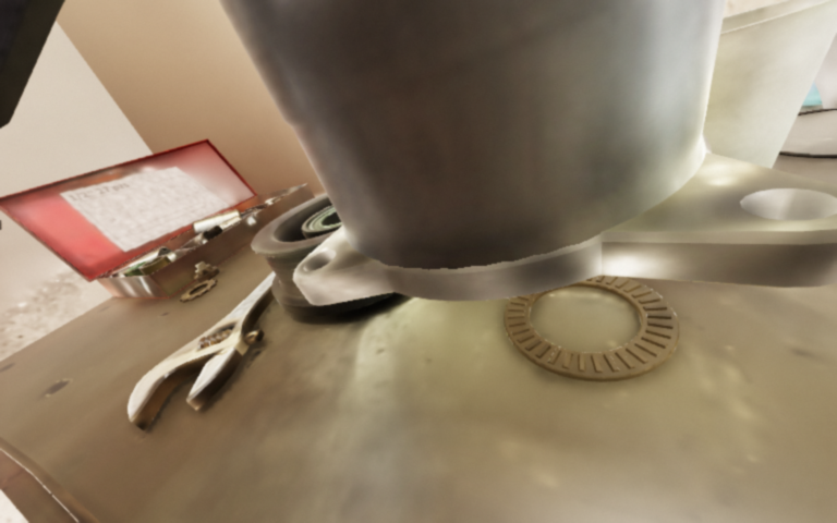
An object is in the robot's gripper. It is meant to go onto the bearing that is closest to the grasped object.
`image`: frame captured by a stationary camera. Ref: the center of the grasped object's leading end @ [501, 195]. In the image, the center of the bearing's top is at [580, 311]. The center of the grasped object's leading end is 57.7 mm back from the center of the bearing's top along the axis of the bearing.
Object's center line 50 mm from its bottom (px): [472, 45]
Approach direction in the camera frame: [0.29, 0.83, 0.48]
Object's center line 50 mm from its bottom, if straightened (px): [476, 44]
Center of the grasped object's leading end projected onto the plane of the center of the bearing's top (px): [520, 305]

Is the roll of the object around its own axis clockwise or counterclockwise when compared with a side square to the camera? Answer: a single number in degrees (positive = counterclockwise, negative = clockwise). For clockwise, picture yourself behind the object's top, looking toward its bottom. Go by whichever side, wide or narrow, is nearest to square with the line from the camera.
-7

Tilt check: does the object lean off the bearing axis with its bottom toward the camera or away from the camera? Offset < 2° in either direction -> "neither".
Away

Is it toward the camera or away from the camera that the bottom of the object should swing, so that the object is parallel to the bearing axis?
Toward

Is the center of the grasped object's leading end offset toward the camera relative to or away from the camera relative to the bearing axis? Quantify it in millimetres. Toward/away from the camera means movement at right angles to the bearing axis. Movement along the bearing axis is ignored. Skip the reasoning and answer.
Away, 5 mm

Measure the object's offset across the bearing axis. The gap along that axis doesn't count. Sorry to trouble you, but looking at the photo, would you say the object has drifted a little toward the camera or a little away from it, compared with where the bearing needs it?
away

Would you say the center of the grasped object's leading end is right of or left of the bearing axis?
Left

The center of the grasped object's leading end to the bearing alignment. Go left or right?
Right
